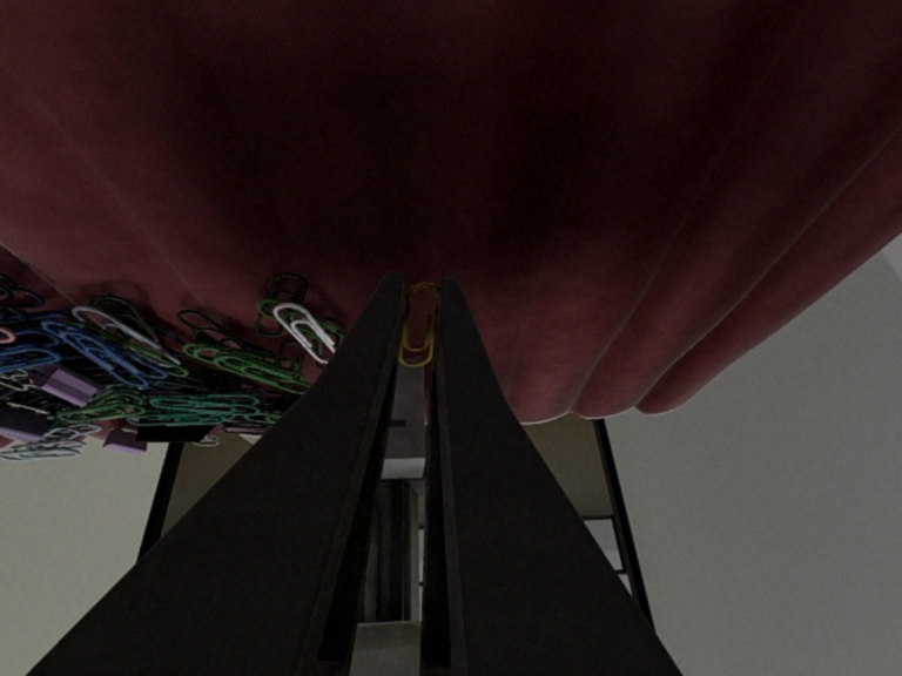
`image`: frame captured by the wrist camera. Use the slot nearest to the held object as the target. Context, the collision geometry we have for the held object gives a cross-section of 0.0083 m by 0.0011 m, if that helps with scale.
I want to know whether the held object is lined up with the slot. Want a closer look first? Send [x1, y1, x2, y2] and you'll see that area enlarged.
[320, 290, 500, 470]
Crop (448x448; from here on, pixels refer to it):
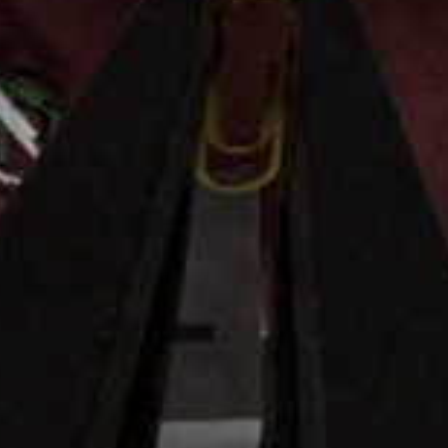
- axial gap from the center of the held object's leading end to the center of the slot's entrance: 29 mm

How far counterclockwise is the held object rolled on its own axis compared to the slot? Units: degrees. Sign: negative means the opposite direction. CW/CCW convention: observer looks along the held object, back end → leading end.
5
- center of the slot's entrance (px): (176, 333)

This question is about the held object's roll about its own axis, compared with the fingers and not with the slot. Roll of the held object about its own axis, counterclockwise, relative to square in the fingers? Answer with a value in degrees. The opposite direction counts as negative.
10

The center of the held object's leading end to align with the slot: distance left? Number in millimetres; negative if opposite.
6
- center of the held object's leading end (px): (235, 189)
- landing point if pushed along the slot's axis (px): (228, 301)
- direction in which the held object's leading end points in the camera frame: [-0.12, 0.57, 0.81]
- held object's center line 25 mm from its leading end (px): (251, 21)

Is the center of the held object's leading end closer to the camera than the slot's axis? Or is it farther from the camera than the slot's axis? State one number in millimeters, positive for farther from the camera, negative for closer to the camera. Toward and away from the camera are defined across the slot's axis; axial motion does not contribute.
4

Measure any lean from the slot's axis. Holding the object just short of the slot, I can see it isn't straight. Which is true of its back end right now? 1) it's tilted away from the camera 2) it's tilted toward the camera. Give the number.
1
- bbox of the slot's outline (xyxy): [136, 324, 217, 342]

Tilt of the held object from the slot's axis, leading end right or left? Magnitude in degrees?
left, 1°
